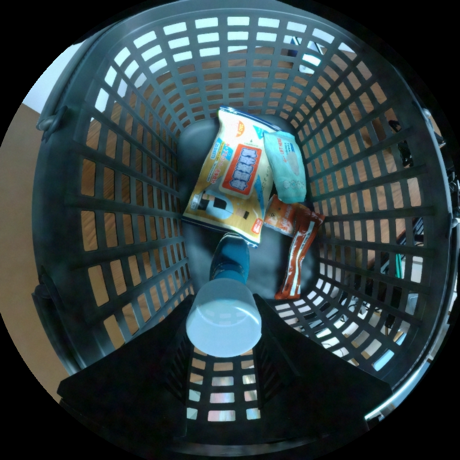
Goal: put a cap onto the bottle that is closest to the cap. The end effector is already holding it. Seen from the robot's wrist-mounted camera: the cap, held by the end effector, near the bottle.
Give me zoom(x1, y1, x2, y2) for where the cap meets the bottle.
zoom(180, 240, 280, 340)
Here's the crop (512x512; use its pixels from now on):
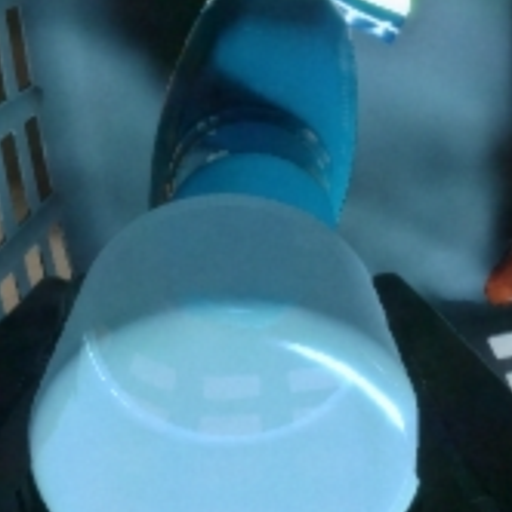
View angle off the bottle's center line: 20.2°
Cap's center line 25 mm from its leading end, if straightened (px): (220, 454)
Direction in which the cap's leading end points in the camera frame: [-0.02, -0.05, 1.00]
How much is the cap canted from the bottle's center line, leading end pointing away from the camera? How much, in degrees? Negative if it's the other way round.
-1.9
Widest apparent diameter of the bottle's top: 172 px
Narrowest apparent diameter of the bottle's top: 157 px
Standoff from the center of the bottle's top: 35 mm
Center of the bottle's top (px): (250, 236)
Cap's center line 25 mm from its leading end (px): (226, 462)
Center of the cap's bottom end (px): (228, 328)
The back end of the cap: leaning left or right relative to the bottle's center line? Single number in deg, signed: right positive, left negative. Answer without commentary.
1.0
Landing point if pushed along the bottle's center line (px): (234, 224)
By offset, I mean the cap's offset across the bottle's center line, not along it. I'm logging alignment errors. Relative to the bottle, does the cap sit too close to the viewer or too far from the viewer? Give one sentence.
It sits too close to the viewer.
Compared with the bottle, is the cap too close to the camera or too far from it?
Too close
